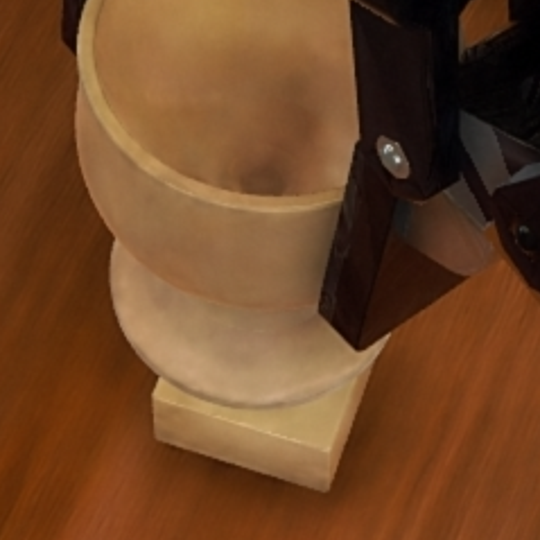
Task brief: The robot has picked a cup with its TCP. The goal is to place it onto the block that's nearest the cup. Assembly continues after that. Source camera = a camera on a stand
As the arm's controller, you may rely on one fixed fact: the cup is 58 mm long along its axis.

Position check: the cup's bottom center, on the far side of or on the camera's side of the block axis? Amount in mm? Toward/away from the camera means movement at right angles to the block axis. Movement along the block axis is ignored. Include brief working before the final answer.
Bottom at x=256, y=283, block at x=270, y=344
Gap along the axis ≈ 24.8 mm
Pushed straight on, it lands at x=253, y=365
Its miss has a component of 22.2 px towards the camera
Scale that way ≈ 5.7 px/mm
Offset = 22.2 / 5.7 = 3.9 mm
Final answer: 3.9 mm to the camera's side
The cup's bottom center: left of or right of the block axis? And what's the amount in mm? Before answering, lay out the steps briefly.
Bottom at x=256, y=283, block at x=270, y=344
Gap along the axis ≈ 24.8 mm
Pushed straight on, it lands at x=253, y=365
Its miss has a component of 16.6 px left
Scale that way ≈ 6.5 px/mm
Offset = 16.6 / 6.5 = 2.6 mm
Final answer: 2.6 mm left
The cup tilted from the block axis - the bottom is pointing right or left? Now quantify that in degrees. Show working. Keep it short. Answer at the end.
Bottom at x=256, y=283
50 mm back along its center line: x=270, y=81
If it were straight, that would be at x=264, y=74
The difference has a component of 7.1 px right
At about 8.21 px/mm, that's 7.1 / 8.21 = 0.9 mm
Its upper end leans asin(0.9 / 50) = 1° that way, so its bottom points left
Final answer: 1 degree left
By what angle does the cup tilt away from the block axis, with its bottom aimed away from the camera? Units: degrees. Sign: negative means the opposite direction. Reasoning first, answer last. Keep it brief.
If it were straight, the cup would be seen about 31° from end-on
It's seen about 30° from end-on
Its upper end leans 31 - 30 = 1° towards the camera, so its bottom points away from the camera
Final answer: 1
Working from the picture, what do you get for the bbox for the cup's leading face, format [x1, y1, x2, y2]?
[111, 161, 400, 413]
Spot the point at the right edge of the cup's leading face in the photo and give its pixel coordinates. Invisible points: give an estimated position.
x=400, y=291
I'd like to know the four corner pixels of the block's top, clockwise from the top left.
x=212, y=241, x=389, y=294, x=332, y=453, x=148, y=396
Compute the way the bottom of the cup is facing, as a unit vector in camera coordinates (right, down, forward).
[-0.05, 0.49, 0.87]
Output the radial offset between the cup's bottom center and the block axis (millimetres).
4.6
